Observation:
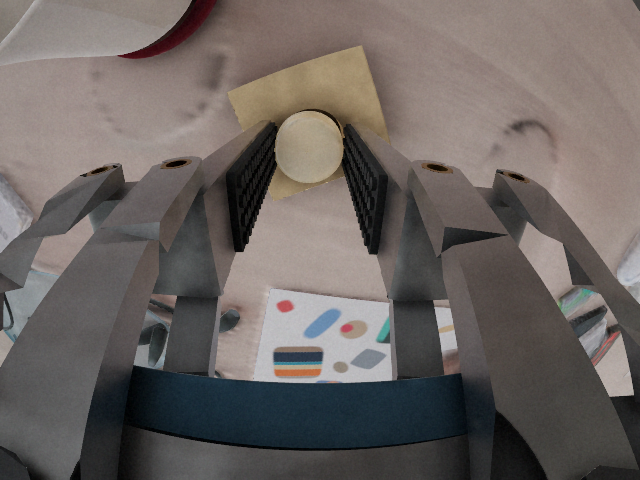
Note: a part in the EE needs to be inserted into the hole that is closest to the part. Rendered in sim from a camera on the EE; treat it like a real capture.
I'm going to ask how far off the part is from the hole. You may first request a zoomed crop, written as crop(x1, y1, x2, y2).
crop(240, 50, 390, 200)
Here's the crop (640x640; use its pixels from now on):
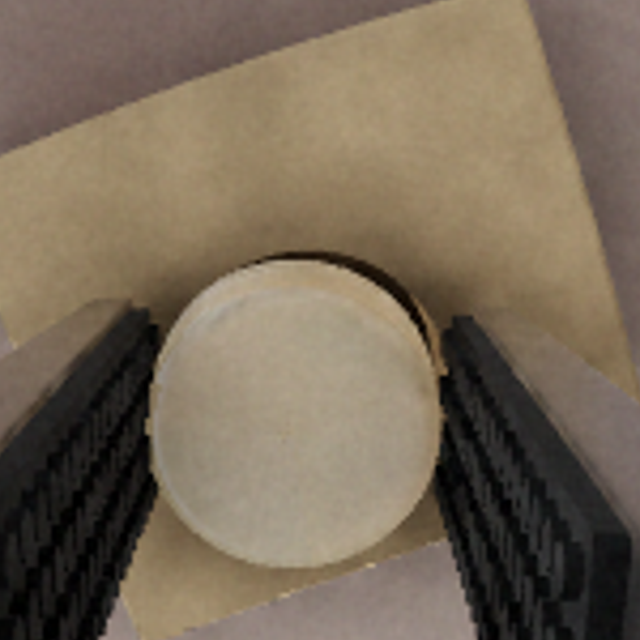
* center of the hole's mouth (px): (308, 389)
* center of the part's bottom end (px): (294, 394)
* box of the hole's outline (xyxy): [166, 250, 447, 522]
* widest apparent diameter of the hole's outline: 282 px
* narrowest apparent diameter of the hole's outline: 269 px
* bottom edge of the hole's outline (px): (309, 522)
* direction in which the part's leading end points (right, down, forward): [-0.02, -0.53, 0.85]
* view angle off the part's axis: 13 degrees
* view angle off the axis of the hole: 12 degrees
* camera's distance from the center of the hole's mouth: 14.3 cm
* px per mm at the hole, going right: 9.1
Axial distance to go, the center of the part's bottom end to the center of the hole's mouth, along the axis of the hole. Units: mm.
Can't tell exactly when looking along the axis: probably 0 to 9 mm. A look from the side would settle it.
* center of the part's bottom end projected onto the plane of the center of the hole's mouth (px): (293, 391)
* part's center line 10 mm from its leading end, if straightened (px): (299, 413)
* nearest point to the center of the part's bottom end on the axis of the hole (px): (308, 391)
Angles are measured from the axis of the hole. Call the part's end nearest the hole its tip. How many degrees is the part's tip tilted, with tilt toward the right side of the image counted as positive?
4°
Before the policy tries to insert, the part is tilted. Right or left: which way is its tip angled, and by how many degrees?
Right, 4 degrees
